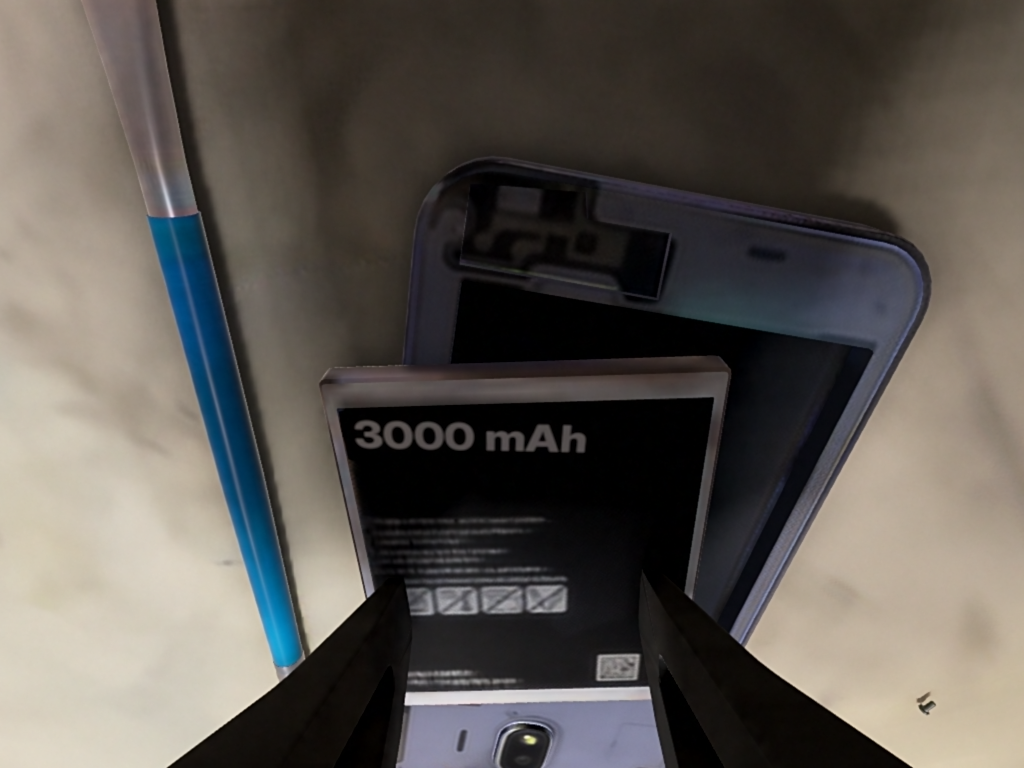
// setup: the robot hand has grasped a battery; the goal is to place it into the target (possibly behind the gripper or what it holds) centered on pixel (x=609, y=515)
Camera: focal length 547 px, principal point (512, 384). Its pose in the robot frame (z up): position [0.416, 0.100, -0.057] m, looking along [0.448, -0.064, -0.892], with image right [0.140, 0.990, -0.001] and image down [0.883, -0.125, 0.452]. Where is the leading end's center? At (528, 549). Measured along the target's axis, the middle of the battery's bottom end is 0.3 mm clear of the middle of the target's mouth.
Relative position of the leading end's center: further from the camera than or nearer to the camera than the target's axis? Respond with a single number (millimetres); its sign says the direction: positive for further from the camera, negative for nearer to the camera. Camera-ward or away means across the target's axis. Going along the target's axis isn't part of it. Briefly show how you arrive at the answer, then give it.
Leading end at (528, 549), target at (609, 515)
Gap along the axis ≈ 0.3 mm
Pushed straight in, it lands at (528, 547)
Its miss has a component of 22.7 px further from the camera
Scale that way ≈ 4.08 px/mm
Offset = 22.7 / 4.08 = 5.6 mm
=> +5.6
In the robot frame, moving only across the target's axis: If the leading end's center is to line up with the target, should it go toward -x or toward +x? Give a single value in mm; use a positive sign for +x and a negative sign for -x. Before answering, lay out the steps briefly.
Move to the right ≈ 15.9 mm, along [-0.01, 1.00, 0.00]
Move further from the camera ≈ -5.6 mm, along [1.00, 0.01, 0.00]
x: 15.9 × -0.01 + -5.6 × 1.0 = -5.8 mm
=> -5.8
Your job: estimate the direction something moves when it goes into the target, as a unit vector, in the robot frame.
[0.00, 0.00, -1.00]
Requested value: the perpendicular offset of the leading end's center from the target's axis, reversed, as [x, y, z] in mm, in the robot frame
[-5.7, 15.9, 0.0]
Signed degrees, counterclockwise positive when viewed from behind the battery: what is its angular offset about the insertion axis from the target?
+12
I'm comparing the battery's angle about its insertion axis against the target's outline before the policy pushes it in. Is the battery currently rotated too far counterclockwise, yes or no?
Yes.
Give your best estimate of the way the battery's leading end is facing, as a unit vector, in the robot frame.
[-0.01, 0.00, -1.00]
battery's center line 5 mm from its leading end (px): (528, 568)
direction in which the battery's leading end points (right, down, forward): [0.00, -0.46, 0.89]
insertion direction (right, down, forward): [0.00, -0.45, 0.89]
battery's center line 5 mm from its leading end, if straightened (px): (528, 568)
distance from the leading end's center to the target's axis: 16.9 mm
